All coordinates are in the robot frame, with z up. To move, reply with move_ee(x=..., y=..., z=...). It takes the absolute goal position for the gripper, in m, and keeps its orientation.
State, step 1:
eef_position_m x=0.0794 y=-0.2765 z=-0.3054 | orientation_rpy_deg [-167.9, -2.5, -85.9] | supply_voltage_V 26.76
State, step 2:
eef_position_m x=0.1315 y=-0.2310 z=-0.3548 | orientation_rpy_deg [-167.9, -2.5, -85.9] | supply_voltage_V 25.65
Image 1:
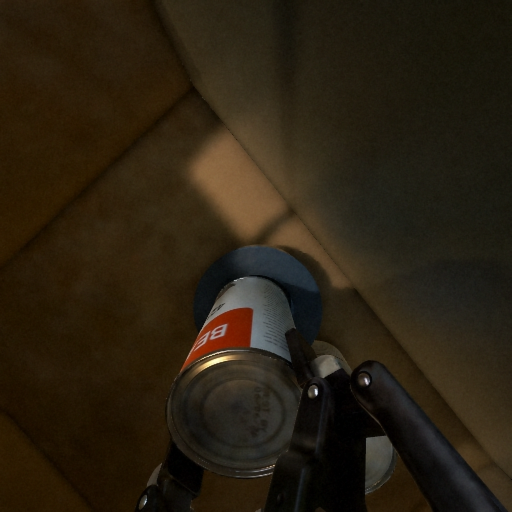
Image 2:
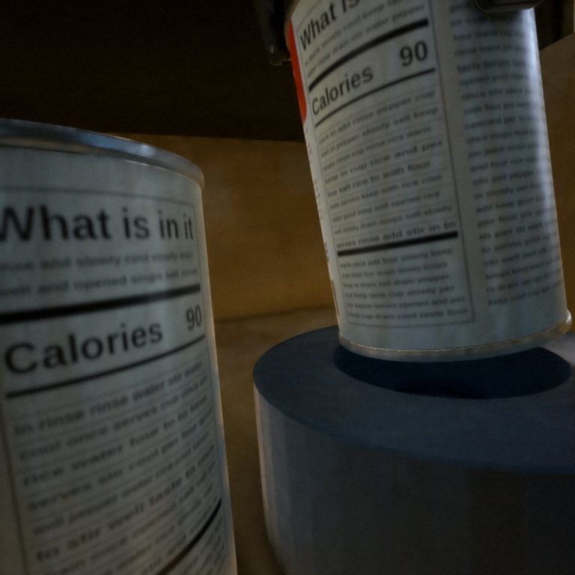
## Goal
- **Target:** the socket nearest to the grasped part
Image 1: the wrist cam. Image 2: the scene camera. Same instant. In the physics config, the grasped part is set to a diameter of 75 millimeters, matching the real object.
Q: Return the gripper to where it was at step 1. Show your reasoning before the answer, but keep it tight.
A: Now at x=0.1315 y=-0.2310 z=-0.3548
Move by x=-0.0521 y=-0.0455 z=0.0494
x: 0.1315 - 0.0521 = 0.0794
y: -0.2310 - 0.0455 = -0.2765
z: -0.3548 + 0.0494 = -0.3054
Final answer: move_ee(x=0.0794, y=-0.2765, z=-0.3054)
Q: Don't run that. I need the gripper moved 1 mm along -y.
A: move_ee(x=0.1315, y=-0.2320, z=-0.3548)
